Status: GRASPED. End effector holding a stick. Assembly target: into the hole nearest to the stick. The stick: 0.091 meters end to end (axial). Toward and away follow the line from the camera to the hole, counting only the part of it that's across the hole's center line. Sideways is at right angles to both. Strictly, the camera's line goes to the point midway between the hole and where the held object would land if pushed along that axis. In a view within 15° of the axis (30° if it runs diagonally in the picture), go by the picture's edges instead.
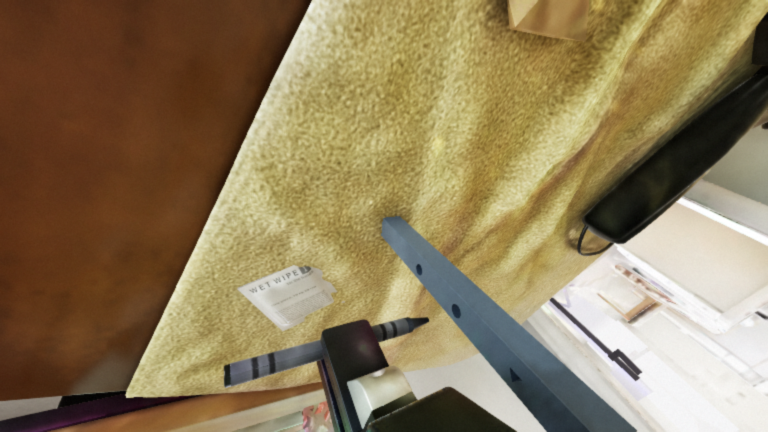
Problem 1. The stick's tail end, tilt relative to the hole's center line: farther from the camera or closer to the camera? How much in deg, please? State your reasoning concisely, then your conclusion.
If it were straight, the stick would be seen about 62° from end-on
It's seen about 54° from end-on
Its tail end leans 62 - 54 = 8° closer to the camera, so its leading end points farther from the camera
Answer: Closer, 8°
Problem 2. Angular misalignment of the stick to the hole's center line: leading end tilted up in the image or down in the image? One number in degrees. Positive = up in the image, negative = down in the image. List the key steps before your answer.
Leading end at (428, 319)
50 mm back along its center line: (336, 345)
If it were straight, that would be at (333, 347)
The difference has a component of 1.0 px up in the image
At about 2.49 px/mm, that's 1.0 / 2.49 = 0.4 mm
Its tail end leans asin(0.4 / 50) = 0° that way
Answer: 0
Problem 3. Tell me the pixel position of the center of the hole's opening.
(456, 311)
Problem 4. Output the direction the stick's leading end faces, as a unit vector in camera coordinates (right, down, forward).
[0.86, -0.03, 0.50]
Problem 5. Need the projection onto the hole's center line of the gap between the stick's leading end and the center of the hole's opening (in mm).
18.1 mm
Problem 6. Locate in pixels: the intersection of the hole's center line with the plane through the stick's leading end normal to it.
(428, 319)
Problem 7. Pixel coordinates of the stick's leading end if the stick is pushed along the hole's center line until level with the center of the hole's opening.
(456, 311)
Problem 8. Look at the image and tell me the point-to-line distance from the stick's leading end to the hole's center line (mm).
0.1 mm
